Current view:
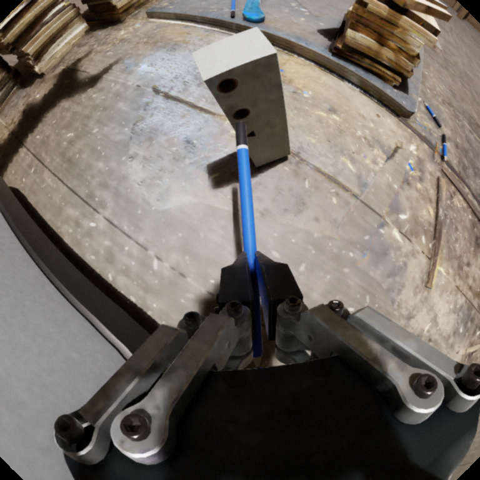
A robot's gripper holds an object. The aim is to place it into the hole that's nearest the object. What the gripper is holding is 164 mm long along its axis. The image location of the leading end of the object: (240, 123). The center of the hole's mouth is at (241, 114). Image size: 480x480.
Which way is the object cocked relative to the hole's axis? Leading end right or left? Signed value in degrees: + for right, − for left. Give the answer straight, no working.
14
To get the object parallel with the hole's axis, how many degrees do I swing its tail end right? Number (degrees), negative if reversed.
14
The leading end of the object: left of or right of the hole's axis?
Left
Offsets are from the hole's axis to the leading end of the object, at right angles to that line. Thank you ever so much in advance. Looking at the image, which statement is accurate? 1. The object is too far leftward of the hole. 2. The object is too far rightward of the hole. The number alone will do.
1
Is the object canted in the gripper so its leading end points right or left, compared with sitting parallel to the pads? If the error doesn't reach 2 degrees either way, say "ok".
ok
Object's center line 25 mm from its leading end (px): (242, 154)
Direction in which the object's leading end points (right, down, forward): [-0.07, -0.99, 0.09]
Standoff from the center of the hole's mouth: 5.6 mm
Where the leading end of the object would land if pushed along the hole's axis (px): (237, 117)
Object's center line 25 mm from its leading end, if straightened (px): (252, 152)
